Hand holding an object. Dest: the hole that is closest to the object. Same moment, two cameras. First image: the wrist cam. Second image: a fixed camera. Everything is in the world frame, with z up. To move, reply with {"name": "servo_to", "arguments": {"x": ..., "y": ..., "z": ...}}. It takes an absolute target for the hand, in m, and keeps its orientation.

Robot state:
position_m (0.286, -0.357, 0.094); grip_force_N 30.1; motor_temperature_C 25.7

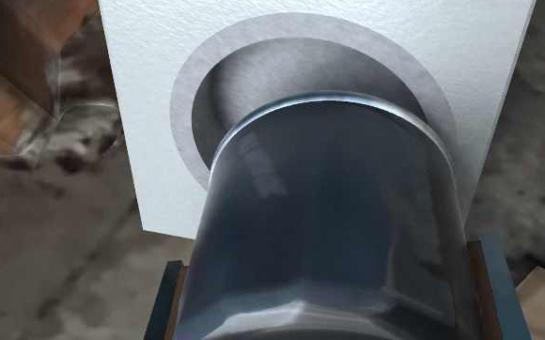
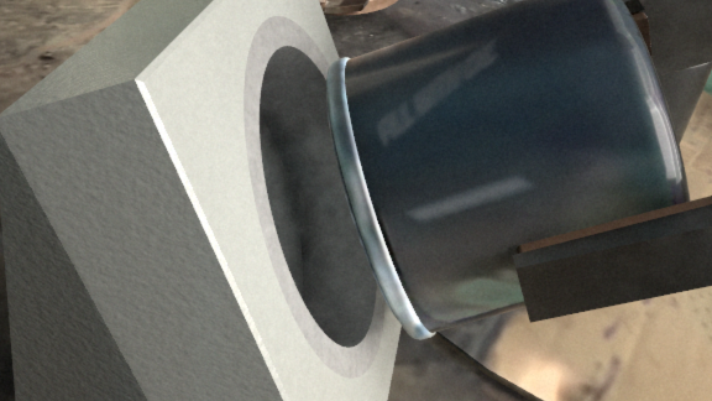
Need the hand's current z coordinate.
0.094 m

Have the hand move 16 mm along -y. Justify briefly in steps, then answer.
Now at (0.286, -0.357, 0.094)
Move by (0.000, -0.016, 0.000)
x: 0.286 + 0.000 = 0.286
y: -0.357 - 0.016 = -0.373
z: 0.094 + 0.000 = 0.094
Final answer: {"name": "servo_to", "arguments": {"x": 0.286, "y": -0.373, "z": 0.094}}
